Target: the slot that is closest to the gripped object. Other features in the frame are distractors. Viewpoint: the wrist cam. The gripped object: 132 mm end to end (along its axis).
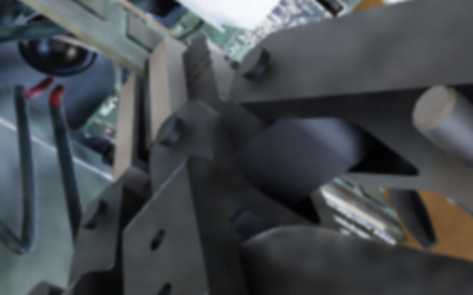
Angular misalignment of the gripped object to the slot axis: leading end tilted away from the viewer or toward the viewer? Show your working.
If it were straight, the gripped object would be seen about 50° from end-on
It's seen about 52° from end-on
Its rear end leans 52 - 50 = 2° away from the viewer, so its leading end points toward the viewer
Final answer: Toward
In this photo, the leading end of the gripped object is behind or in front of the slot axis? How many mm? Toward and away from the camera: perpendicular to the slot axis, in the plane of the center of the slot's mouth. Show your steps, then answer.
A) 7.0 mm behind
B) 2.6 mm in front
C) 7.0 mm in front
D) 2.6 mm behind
Leading end at [390, 207], slot at [408, 203]
Gap along the axis ≈ 2.6 mm
Pushed straight in, it lands at [395, 211]
Its miss has a component of 5.9 px away from the viewer
Scale that way ≈ 2.31 px/mm
Offset = 5.9 / 2.31 = 2.6 mm
Final answer: D
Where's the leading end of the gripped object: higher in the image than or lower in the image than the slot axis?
Lower
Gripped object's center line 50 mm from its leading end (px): [253, 116]
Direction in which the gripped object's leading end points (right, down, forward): [0.65, 0.49, 0.57]
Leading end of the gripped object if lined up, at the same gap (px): [402, 199]
